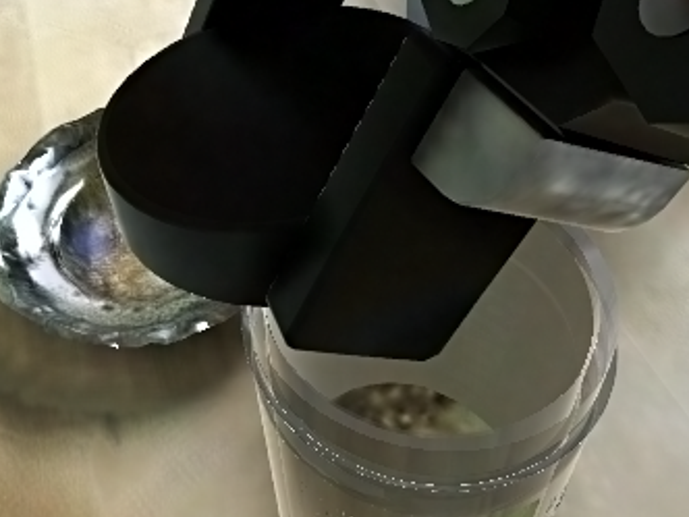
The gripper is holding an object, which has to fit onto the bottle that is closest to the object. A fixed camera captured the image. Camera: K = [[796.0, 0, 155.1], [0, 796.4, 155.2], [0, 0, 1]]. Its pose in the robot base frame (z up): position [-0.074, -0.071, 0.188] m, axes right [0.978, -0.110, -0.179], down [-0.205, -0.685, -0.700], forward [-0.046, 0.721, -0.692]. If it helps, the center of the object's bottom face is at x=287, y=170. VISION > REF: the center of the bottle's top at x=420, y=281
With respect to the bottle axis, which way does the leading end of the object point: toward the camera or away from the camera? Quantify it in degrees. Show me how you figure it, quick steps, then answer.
If it were straight, the object would be seen about 44° from end-on
It's seen about 50° from end-on
Its top leans 50 - 44 = 6° away from the camera, so its leading end points toward the camera
So: 6° toward
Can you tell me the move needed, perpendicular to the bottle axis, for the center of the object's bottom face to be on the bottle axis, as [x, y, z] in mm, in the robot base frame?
[12.8, -19.2, 0.0]
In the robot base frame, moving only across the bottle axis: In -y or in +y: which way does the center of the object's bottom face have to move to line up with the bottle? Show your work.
Move right ≈ 17.5 mm, along [0.96, -0.27, 0.00]
Move away from the camera ≈ -15.1 mm, along [0.27, 0.96, 0.00]
y: 17.5 × -0.27 + -15.1 × 0.96 = -19.2 mm
So: -y
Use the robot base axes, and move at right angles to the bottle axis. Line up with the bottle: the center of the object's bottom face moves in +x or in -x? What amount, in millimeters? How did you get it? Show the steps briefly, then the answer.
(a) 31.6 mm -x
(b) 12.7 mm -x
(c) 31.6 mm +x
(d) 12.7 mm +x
Move right ≈ 17.5 mm, along [0.96, -0.27, 0.00]
Move away from the camera ≈ -15.1 mm, along [0.27, 0.96, 0.00]
x: 17.5 × 0.96 + -15.1 × 0.27 = 12.7 mm
So: d
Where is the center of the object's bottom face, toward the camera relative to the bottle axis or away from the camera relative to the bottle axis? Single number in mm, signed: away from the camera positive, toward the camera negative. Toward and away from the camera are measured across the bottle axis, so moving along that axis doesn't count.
15.1
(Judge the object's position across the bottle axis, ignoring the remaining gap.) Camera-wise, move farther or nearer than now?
Nearer
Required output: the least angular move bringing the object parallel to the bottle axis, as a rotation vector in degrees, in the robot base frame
[7, 3, 0]
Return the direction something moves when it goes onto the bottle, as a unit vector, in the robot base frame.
[0.00, 0.00, -1.00]
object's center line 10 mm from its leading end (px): x=276, y=114
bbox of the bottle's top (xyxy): [246, 156, 618, 450]
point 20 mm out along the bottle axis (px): x=429, y=176
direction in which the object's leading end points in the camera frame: [0.24, 0.76, 0.60]
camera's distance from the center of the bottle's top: 11.0 cm
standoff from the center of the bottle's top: 5.3 mm
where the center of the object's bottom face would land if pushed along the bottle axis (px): x=289, y=194
